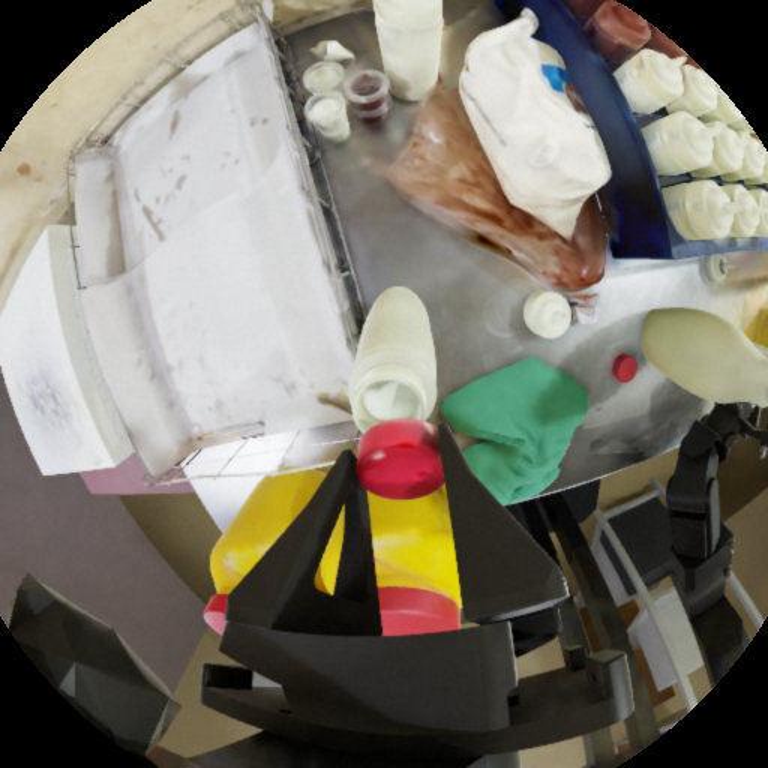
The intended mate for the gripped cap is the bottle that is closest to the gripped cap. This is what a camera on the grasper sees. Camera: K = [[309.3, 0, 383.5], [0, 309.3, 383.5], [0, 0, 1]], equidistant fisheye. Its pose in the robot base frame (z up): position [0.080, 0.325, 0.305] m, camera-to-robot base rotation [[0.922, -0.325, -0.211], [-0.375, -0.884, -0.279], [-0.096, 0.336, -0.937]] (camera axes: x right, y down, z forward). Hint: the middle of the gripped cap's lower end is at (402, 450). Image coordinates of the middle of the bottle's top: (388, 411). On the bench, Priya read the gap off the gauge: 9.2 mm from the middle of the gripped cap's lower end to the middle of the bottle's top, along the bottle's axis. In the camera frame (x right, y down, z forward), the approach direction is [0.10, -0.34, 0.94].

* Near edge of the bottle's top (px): (392, 375)
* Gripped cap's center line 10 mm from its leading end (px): (403, 469)
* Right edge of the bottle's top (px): (425, 415)
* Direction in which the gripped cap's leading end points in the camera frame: [0.02, -0.59, 0.81]
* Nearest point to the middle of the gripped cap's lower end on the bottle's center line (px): (386, 420)

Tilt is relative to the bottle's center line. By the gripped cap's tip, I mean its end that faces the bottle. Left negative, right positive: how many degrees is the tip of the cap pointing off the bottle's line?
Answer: -6°

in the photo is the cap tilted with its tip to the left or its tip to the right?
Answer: left

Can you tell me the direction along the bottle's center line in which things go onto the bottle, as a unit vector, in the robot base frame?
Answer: [0.00, 0.00, -1.00]

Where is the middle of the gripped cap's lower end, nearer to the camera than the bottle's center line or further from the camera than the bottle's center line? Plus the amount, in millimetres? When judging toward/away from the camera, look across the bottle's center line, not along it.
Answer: 13 mm further

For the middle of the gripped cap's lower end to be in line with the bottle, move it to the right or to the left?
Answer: Left

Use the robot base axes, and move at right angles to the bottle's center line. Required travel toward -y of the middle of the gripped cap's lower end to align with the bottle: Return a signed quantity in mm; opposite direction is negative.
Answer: -16

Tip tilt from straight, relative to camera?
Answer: 16° toward the camera.

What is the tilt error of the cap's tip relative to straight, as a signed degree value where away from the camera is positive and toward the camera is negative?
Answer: -16°

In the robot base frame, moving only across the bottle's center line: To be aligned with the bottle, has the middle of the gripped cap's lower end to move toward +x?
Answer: No
